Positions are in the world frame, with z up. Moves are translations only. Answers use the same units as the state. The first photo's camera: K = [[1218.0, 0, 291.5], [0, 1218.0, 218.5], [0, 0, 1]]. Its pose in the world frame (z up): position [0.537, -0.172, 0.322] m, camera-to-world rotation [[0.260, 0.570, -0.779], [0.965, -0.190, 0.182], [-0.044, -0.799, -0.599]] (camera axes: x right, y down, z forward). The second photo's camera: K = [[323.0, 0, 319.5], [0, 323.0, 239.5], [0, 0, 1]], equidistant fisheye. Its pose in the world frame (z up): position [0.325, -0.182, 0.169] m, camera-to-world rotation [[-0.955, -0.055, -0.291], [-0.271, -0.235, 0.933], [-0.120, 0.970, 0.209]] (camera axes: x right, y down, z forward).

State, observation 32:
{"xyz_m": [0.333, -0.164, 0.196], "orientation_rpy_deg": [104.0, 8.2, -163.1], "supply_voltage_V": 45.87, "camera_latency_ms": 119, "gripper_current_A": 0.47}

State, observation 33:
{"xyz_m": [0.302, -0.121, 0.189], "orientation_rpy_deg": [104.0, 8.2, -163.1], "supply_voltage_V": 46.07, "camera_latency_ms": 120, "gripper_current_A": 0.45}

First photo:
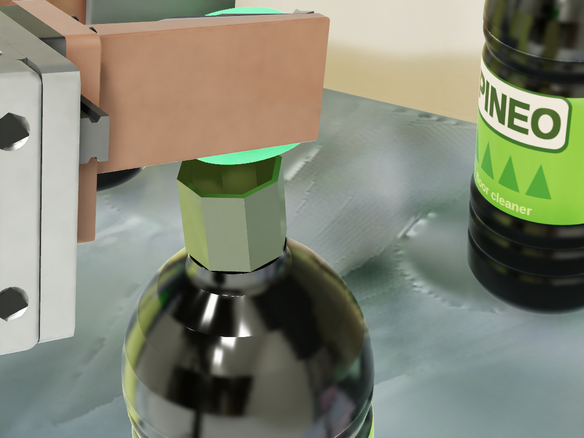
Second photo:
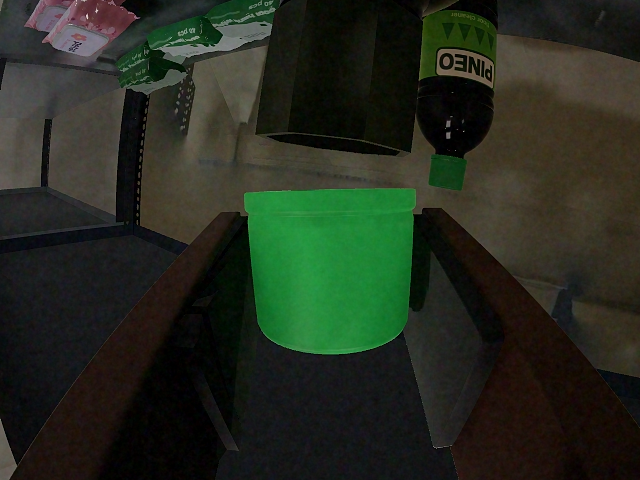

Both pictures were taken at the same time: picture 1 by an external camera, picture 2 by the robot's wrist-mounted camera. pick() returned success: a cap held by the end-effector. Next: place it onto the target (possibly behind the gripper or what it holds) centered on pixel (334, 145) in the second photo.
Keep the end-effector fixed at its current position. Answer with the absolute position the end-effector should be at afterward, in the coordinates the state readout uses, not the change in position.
[0.302, -0.121, 0.189]
